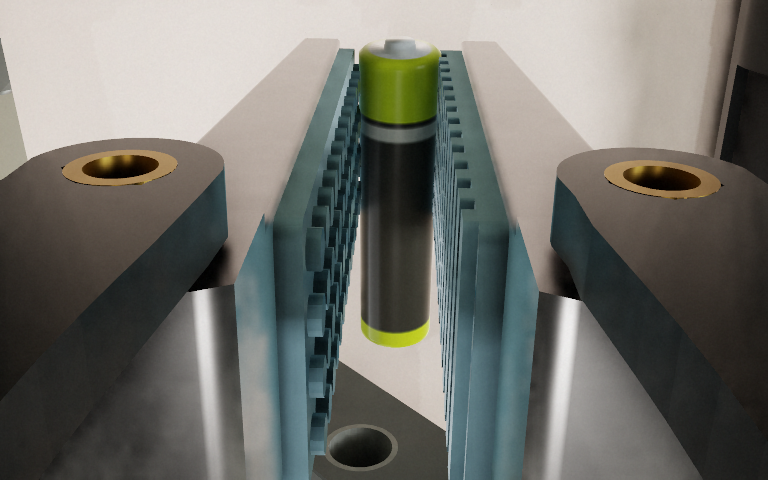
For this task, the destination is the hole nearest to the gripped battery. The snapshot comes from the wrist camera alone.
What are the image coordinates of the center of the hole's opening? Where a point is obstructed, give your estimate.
[360, 446]
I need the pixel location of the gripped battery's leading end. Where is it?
[394, 329]
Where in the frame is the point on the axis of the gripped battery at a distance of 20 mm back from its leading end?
[396, 212]
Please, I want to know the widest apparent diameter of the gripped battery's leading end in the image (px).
69 px
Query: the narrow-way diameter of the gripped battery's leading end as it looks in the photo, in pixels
41 px
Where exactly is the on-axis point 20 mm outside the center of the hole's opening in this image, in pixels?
[359, 347]
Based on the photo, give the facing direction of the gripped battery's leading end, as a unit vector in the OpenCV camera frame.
[-0.01, 0.86, 0.51]
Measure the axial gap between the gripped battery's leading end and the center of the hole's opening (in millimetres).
28.7 mm
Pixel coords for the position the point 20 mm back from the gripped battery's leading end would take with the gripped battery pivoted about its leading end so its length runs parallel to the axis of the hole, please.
[396, 205]
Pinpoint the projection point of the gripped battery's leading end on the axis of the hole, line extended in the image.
[358, 299]
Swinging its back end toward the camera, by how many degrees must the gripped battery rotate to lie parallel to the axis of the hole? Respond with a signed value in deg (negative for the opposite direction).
-7
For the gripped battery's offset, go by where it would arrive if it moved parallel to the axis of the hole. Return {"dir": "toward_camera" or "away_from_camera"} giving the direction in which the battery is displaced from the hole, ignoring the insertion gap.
{"dir": "toward_camera"}
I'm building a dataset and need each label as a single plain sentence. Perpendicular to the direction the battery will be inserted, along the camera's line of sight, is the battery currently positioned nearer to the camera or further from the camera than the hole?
It is positioned nearer to the camera.
